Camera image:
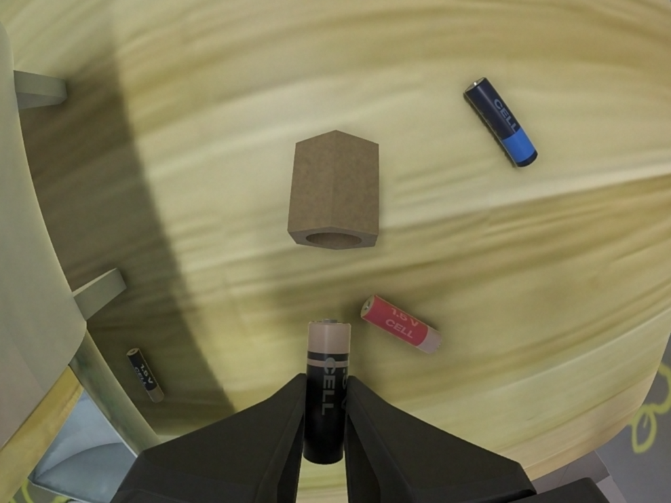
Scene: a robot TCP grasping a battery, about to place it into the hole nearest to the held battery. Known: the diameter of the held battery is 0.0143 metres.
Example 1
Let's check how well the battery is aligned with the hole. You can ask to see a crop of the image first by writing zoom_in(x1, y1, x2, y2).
zoom_in(220, 200, 510, 490)
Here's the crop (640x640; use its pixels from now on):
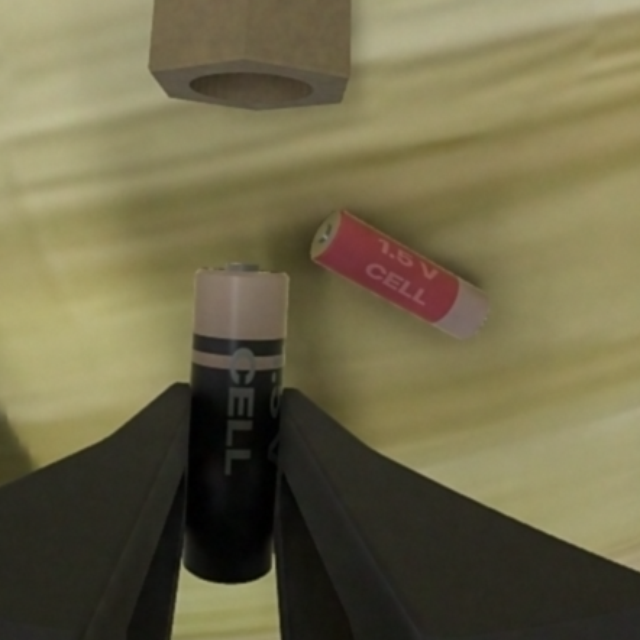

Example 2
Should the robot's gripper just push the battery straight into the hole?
Yes. It's lined up and straight, so guide it straight in.
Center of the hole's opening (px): (251, 88)
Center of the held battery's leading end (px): (242, 264)
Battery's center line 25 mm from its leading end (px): (234, 422)
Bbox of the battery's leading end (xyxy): [197, 261, 288, 266]
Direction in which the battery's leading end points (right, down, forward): [0.05, -0.98, 0.20]
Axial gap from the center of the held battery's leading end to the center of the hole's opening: 28 mm
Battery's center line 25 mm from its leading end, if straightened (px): (235, 422)
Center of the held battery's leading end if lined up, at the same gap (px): (243, 264)
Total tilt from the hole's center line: 0.4 degrees
